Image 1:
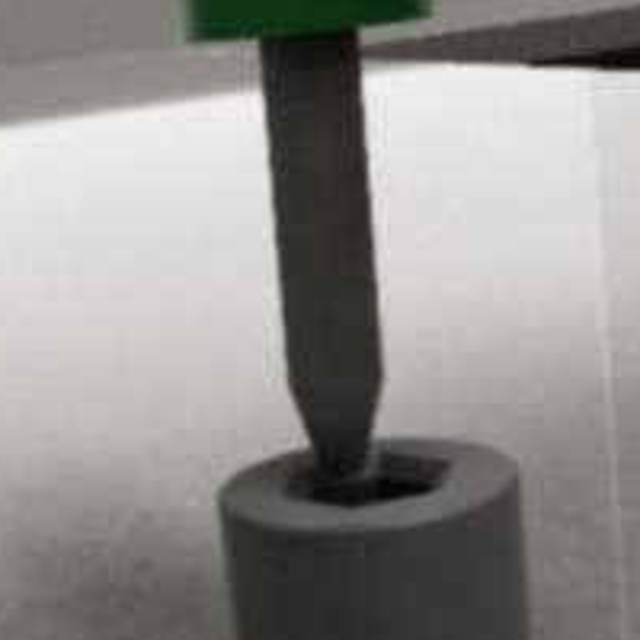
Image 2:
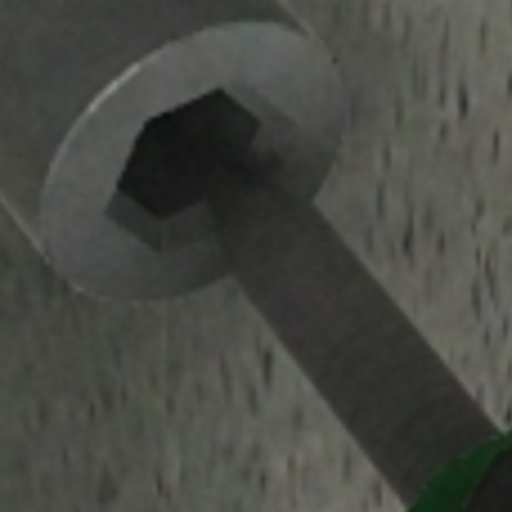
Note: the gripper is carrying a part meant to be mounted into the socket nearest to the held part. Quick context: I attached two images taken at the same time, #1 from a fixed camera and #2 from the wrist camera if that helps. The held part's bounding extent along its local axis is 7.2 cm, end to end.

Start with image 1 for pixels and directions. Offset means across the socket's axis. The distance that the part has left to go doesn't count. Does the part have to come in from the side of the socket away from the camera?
Yes
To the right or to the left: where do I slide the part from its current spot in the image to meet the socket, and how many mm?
To the right, 1.6 mm
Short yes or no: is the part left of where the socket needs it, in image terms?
Yes
